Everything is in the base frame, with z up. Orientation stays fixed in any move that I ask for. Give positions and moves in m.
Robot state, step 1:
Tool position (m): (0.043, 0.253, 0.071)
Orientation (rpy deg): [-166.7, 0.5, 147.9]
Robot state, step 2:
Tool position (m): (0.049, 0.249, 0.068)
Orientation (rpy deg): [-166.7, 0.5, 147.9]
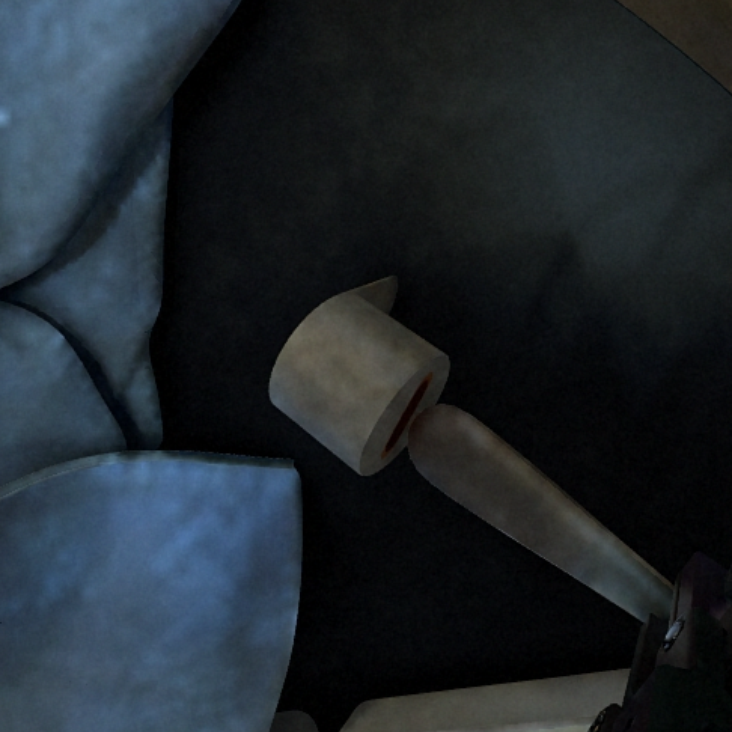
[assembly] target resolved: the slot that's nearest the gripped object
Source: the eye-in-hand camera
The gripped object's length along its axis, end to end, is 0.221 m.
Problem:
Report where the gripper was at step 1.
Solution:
(0.043, 0.253, 0.071)
